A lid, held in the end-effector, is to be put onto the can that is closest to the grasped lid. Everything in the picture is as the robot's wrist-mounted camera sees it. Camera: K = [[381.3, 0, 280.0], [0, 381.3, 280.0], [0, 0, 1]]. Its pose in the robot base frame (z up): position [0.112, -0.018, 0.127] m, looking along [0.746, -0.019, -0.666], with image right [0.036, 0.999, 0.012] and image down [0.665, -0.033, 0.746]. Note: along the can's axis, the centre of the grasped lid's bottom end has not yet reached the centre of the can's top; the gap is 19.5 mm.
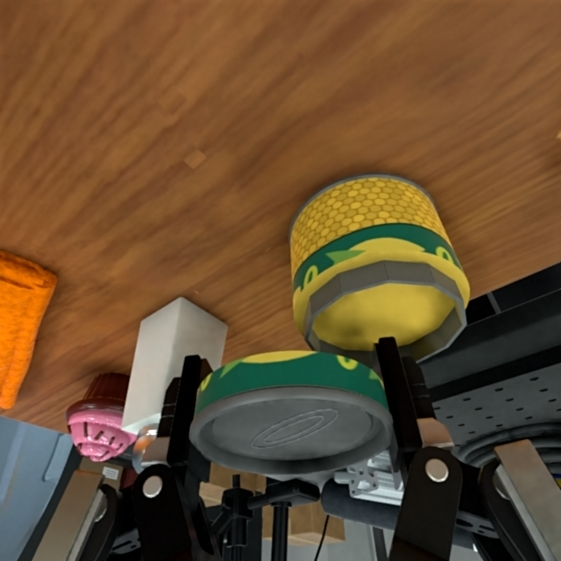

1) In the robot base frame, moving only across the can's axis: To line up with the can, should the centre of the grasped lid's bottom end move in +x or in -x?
-x
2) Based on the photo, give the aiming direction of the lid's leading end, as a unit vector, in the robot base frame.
[0.02, -0.01, -1.00]
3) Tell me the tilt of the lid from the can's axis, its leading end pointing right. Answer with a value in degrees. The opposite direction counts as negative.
-1
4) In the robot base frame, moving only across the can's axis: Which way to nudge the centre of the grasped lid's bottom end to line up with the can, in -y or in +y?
+y
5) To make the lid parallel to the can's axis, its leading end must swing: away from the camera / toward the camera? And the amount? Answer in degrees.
toward, 1°
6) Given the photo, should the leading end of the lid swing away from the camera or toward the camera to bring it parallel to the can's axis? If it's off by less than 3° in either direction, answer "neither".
neither
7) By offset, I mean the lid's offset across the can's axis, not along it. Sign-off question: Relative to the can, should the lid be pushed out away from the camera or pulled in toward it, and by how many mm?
In toward the camera, 6 mm
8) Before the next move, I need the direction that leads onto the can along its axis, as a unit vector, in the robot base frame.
[0.00, 0.00, -1.00]
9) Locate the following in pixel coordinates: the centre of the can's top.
(383,332)
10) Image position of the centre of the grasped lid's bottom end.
(290,401)
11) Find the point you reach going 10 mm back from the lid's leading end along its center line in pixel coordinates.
(291,430)
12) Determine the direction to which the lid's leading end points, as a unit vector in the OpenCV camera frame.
[-0.02, -0.73, 0.68]
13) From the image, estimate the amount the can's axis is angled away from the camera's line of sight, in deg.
58°
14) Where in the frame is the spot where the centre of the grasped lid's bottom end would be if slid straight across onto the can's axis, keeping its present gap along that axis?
(395,383)
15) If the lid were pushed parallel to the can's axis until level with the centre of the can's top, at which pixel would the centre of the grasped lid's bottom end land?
(289,351)
